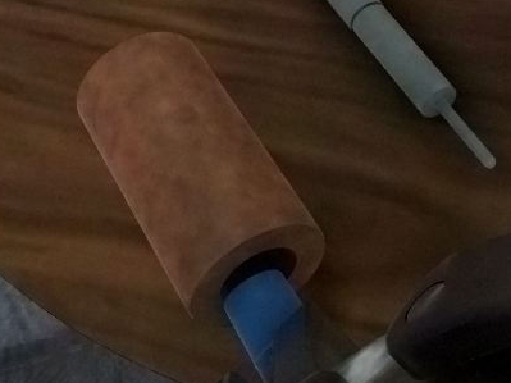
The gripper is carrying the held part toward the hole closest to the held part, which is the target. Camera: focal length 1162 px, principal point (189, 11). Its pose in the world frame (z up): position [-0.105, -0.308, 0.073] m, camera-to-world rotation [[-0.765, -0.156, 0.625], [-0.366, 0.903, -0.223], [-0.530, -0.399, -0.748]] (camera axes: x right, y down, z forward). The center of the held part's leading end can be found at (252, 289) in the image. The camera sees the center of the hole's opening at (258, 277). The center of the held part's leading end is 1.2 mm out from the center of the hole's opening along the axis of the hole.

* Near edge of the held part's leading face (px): (245, 279)
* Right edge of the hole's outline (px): (295, 253)
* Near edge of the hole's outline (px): (247, 259)
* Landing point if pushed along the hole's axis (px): (248, 283)
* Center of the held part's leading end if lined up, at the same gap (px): (262, 283)
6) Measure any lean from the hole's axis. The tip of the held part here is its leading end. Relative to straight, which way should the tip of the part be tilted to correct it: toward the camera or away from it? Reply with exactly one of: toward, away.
away
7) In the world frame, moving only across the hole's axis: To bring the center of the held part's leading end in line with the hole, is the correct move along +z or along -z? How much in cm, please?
0.05 cm -z
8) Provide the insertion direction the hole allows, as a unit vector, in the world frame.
[0.84, -0.55, 0.00]
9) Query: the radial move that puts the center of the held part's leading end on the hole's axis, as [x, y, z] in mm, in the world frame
[-0.9, -1.4, -0.5]
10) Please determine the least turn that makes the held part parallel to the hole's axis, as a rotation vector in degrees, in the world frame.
[4, 5, 2]
